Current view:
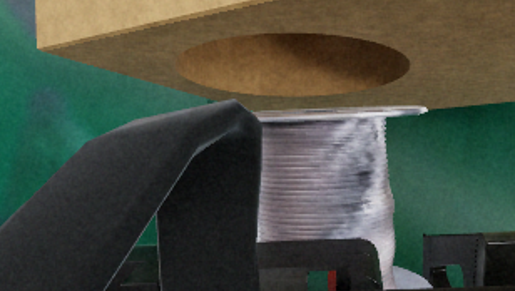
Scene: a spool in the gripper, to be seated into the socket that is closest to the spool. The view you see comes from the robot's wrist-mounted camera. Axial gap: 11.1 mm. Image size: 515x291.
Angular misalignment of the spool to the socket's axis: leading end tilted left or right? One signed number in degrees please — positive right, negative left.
-2.0
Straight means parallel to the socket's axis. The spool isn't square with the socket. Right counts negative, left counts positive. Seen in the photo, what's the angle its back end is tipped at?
-2.0°
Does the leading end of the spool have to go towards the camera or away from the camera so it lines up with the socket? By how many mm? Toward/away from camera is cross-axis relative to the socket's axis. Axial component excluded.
0.7 mm towards
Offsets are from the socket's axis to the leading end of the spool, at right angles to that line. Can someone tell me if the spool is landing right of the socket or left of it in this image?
It's landing right of it.
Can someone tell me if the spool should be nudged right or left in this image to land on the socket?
It should be nudged left.
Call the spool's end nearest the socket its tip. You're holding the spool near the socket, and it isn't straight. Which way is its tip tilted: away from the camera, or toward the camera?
toward
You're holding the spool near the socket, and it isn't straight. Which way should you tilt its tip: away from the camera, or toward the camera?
away
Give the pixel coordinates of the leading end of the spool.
(312, 110)
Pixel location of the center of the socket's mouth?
(293, 71)
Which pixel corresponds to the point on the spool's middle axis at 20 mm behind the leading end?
(315, 177)
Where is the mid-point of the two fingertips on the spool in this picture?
(329, 257)
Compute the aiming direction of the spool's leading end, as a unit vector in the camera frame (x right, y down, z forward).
[-0.03, -0.97, -0.24]
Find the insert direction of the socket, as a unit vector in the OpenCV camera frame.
[-0.01, -1.00, -0.03]
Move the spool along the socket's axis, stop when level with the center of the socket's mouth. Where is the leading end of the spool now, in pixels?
(311, 72)
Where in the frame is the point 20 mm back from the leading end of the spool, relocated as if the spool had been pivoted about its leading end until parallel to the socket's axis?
(313, 178)
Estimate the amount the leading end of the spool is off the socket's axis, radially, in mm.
5.5
